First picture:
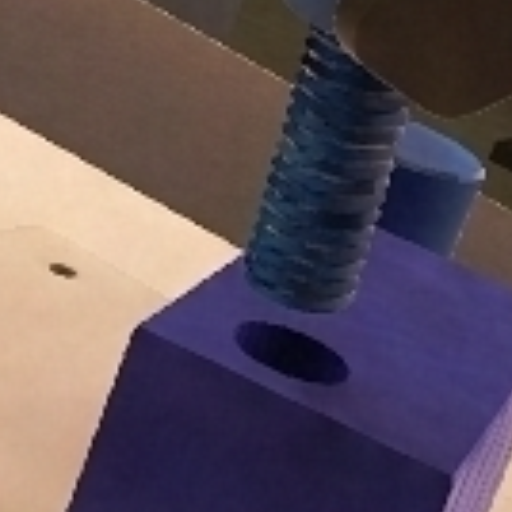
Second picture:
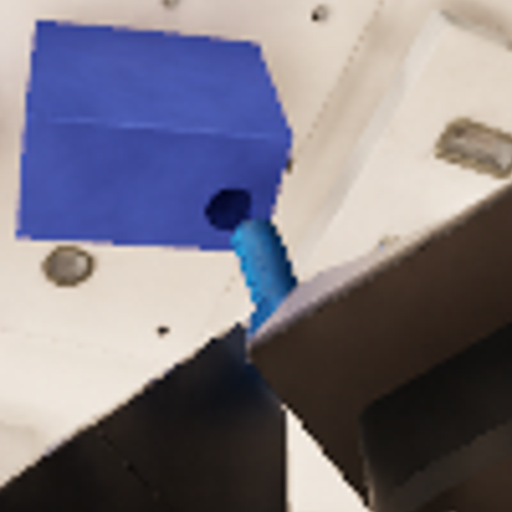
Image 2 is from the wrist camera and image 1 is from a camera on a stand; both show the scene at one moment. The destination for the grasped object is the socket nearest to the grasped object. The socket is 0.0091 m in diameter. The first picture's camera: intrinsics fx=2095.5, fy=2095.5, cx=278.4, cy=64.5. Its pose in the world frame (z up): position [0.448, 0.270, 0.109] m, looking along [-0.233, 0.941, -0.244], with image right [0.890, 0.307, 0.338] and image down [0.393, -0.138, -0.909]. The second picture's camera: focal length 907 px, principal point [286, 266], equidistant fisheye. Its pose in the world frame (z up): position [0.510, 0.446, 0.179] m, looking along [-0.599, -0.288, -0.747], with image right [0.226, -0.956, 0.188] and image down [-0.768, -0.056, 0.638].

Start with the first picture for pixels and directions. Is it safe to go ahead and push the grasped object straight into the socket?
No. Swing the grasped object's rear end 5° right and 4° away from the camera, pivoting on its leading end. Shift the grasped object 0.001 m right and 0.003 m away from the camera. Then slide it straight in.
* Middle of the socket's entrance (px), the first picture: [290, 352]
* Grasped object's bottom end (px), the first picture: [297, 285]
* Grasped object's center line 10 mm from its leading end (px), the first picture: [333, 157]
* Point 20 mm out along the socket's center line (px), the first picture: [387, 103]
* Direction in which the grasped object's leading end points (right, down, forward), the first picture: [-0.25, 0.92, 0.31]
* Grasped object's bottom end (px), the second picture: [254, 235]
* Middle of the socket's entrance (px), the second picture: [231, 209]
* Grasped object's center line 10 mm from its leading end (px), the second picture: [269, 276]
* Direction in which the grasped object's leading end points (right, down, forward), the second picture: [-0.26, -0.69, 0.68]
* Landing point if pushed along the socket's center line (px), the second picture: [249, 214]
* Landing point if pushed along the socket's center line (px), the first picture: [268, 361]
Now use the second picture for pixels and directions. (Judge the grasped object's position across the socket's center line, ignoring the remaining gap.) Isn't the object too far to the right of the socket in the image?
Yes
